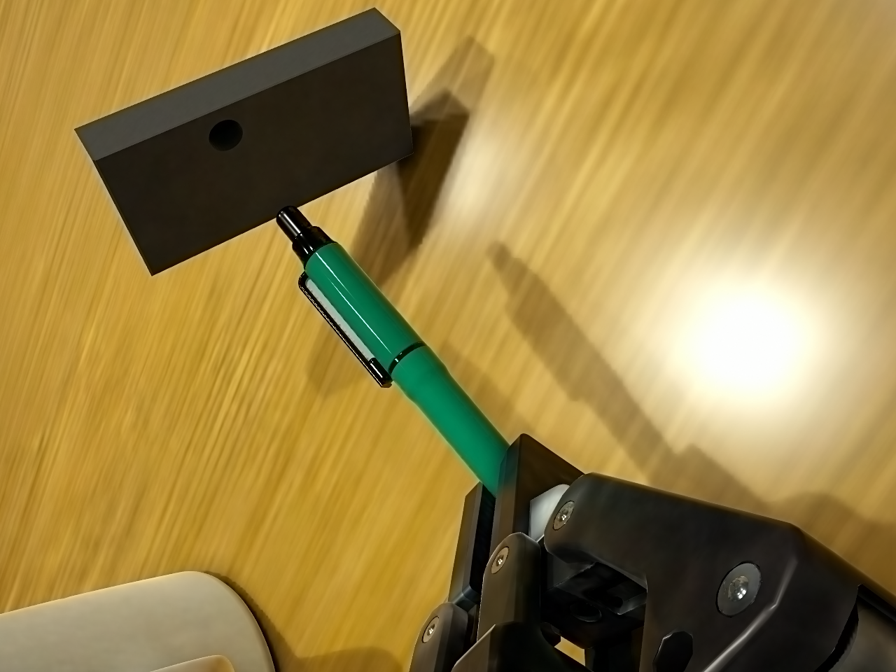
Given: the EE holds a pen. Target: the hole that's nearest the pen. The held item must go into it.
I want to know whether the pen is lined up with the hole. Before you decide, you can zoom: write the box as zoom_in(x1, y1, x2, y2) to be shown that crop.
zoom_in(150, 80, 360, 290)
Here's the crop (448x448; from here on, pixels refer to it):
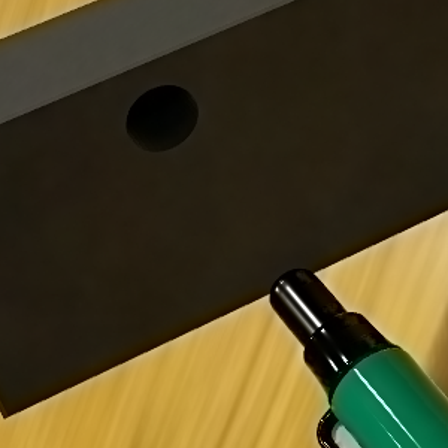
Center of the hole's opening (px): [162, 119]
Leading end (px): [286, 283]
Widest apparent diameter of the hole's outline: 76 px
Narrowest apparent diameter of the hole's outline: 62 px
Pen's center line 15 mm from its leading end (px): [355, 365]
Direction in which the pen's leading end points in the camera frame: [-0.62, -0.70, 0.36]
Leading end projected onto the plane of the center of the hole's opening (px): [185, 149]
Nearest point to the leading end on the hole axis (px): [264, 253]
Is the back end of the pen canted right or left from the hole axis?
Right
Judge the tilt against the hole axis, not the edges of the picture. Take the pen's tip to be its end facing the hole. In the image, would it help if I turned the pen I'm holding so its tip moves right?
Yes
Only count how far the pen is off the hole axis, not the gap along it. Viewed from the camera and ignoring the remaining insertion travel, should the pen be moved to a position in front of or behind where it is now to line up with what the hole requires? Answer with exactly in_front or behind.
in_front
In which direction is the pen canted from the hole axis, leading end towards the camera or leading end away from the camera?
Towards
